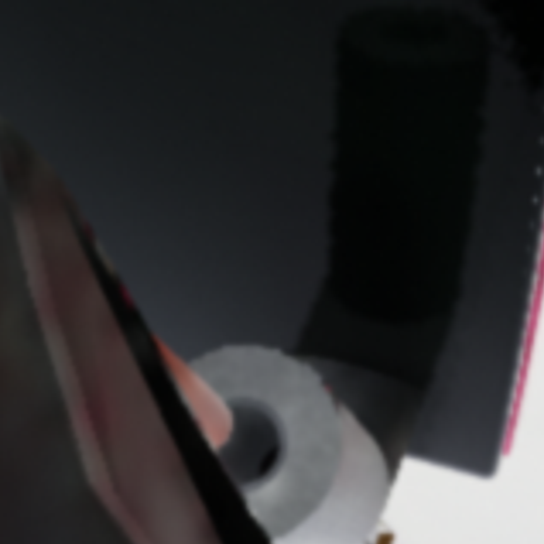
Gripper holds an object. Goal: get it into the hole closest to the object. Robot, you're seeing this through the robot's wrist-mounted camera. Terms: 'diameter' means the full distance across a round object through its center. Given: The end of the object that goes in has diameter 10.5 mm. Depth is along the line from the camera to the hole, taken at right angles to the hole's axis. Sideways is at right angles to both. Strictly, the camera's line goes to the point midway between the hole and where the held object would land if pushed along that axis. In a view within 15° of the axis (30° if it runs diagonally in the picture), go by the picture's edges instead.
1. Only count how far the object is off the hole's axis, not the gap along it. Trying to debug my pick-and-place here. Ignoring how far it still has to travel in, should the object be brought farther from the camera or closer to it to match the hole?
Farther

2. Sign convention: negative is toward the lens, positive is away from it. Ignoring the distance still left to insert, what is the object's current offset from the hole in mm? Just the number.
-1.6
